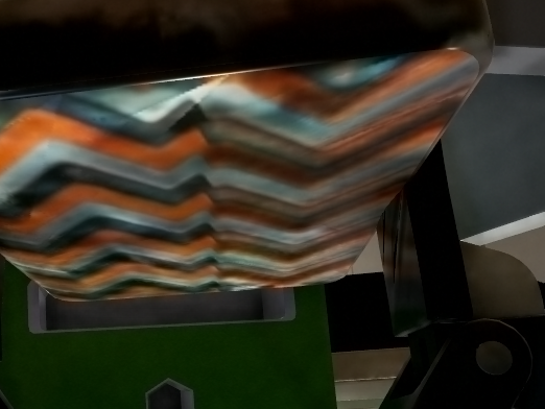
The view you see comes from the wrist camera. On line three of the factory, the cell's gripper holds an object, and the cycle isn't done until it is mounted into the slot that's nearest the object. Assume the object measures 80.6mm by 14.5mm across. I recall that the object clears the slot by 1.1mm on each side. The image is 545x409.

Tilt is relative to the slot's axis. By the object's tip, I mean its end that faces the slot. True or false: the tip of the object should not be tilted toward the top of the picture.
False
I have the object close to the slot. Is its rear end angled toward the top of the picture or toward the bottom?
Top
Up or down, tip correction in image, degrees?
Up 5°
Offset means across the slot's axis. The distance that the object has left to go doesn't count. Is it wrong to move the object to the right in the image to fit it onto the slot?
Yes
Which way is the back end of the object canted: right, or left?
It's canted left.
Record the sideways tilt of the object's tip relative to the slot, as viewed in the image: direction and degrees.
Right, 13°
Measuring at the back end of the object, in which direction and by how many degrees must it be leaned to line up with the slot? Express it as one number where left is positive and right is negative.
-13°
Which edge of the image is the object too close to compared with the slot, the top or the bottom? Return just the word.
top
